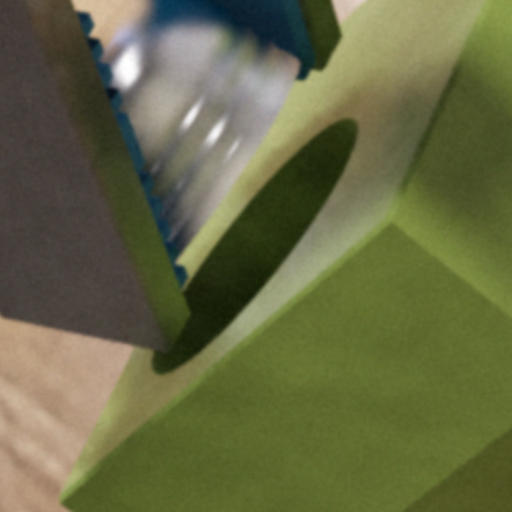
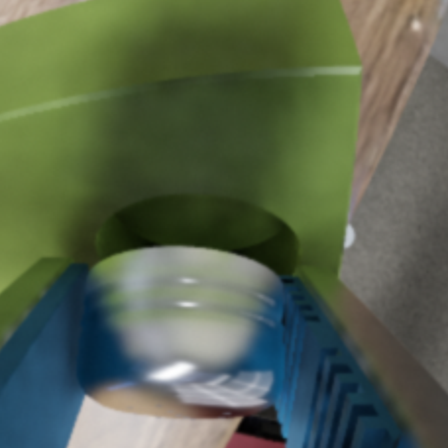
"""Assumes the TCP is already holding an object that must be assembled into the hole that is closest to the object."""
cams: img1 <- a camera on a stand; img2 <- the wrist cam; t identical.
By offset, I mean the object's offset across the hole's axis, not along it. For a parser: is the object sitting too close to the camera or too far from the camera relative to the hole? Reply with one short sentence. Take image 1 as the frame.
It is too close to the camera.
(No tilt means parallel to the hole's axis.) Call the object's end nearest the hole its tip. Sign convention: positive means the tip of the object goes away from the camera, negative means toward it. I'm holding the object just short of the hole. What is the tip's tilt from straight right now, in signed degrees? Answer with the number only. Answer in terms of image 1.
-4
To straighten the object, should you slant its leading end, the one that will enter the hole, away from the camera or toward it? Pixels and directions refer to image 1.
away
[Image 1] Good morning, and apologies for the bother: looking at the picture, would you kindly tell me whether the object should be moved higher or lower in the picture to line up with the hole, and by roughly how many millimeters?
Lower, by 3.5 mm
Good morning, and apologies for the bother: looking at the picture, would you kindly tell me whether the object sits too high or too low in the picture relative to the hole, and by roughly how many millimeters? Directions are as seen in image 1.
Too high, by 3.5 mm
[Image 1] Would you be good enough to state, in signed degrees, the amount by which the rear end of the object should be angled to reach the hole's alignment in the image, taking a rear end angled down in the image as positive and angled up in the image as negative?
-3°
